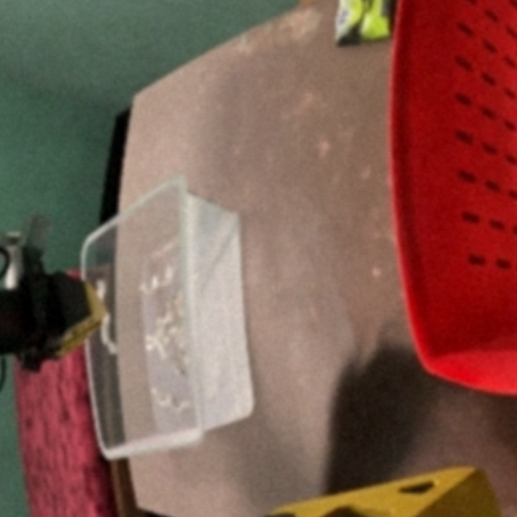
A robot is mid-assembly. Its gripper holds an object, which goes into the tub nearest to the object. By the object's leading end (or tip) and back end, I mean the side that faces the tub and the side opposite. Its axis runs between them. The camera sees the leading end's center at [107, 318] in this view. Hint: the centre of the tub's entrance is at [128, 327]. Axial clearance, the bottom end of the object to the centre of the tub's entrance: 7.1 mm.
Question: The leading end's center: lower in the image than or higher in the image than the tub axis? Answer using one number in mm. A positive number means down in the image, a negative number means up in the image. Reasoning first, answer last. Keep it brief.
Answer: Leading end at [107, 318], tub at [128, 327]
Gap along the axis ≈ 7.1 mm
Pushed straight in, it lands at [113, 318]
Its miss has a component of 9.0 px up in the image
Scale that way ≈ 1.05 px/mm
Offset = 9.0 / 1.05 = 8.6 mm
Answer: -8.6
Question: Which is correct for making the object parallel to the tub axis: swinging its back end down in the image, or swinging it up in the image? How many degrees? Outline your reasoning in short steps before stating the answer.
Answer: Leading end at [107, 318]
10 mm back along its center line: [99, 318]
If it were straight, that would be at [100, 318]
The difference has a component of 0.5 px down in the image
At about 1.05 px/mm, that's 0.5 / 1.05 = 0.5 mm
Its back end leans asin(0.5 / 10) = 3° that way, so its leading end points up in the image
Answer: 3 deg up
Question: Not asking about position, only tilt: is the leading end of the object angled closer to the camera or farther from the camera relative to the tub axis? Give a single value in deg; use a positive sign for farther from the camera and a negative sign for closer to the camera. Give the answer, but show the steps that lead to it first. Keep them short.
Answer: If it were straight, the object would be seen about 64° from end-on
It's seen about 66° from end-on
Its back end leans 66 - 64 = 2° farther from the camera, so its leading end points closer to the camera
Answer: -2
